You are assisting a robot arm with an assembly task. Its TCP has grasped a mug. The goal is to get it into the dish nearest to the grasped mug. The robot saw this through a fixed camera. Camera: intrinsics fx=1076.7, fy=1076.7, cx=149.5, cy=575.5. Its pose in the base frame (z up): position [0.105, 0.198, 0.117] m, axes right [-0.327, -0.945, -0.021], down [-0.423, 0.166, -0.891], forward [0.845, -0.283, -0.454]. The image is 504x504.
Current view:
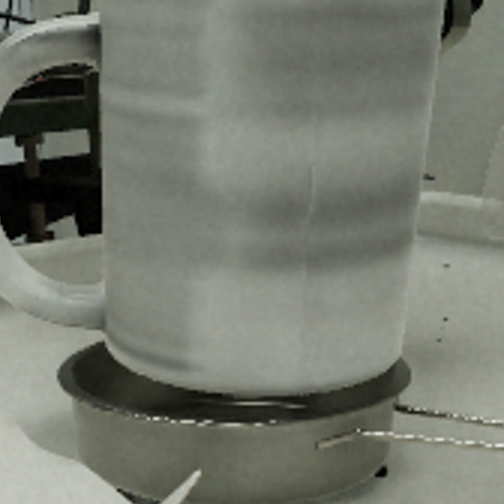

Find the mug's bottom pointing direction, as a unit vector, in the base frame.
[0.07, 0.00, -1.00]
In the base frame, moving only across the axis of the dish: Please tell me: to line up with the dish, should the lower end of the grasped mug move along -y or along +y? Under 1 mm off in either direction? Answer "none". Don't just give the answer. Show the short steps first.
Move right ≈ -5.3 mm, along [-0.40, -0.92, 0.00]
Move to the far side ≈ -1.1 mm, along [0.92, -0.40, 0.00]
y: -5.3 × -0.92 + -1.1 × -0.4 = 5.3 mm
So: +y
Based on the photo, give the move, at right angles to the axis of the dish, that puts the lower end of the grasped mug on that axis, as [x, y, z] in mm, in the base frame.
[1.1, 5.3, 0.0]
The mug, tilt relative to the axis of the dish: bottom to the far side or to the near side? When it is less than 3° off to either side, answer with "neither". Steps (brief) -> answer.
If it were straight, the mug would be seen about 75° from end-on
It's seen about 71° from end-on
Its tail end leans 75 - 71 = 4° to the near side, so its bottom points to the far side
So: Far side
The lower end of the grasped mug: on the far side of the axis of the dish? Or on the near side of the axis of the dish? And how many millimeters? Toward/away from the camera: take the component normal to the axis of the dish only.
Hard to tell from this view: probably between 4.0 mm to the near side and 9.0 mm to the far side. A closer look or another angle would help.
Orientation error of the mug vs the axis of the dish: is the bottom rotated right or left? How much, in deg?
Left, 2°
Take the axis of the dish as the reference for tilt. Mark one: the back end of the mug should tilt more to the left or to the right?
left
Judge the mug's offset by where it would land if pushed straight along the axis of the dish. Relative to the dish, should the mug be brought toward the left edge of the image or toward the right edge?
It should be brought toward the left edge.
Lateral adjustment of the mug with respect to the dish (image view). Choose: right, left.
Left
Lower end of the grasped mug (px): (251, 344)
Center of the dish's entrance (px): (232, 365)
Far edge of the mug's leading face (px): (251, 301)
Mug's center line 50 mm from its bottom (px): (261, 154)
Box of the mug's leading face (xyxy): [106, 301, 400, 398]
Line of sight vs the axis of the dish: 74°
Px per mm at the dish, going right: 3.6
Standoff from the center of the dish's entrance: 5.7 mm
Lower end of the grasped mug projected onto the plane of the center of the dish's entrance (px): (251, 364)
